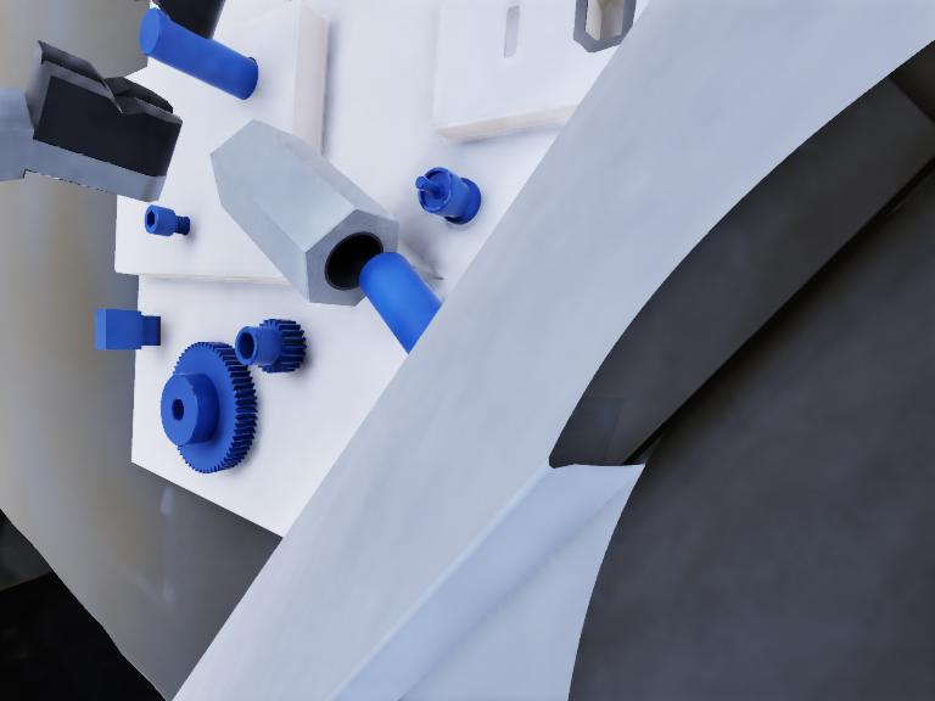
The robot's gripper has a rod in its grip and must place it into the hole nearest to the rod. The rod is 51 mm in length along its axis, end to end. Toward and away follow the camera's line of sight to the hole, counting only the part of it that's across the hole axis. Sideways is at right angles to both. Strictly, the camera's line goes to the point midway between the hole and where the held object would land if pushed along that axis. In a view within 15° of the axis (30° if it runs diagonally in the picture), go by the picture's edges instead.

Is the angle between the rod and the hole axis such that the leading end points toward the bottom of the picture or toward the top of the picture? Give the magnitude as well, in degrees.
7° up
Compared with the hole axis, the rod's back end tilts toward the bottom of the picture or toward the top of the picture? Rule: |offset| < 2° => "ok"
Down
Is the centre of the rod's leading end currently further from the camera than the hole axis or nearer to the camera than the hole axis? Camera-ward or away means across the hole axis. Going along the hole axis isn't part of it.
Further
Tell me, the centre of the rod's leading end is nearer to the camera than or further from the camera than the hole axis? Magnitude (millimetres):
6.4 mm further
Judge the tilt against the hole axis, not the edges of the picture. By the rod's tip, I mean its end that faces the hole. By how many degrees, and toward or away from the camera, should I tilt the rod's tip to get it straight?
7 degrees, toward the camera.
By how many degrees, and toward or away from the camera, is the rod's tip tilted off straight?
7 degrees, away from the camera.
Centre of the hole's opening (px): (355, 262)
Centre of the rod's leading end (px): (383, 273)
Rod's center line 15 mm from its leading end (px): (409, 306)
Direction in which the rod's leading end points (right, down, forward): [-0.54, -0.66, 0.53]
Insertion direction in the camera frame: [-0.66, -0.62, 0.42]
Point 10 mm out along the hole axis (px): (377, 283)
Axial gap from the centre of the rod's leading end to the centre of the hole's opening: 4.1 mm
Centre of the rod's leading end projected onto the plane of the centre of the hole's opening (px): (374, 265)
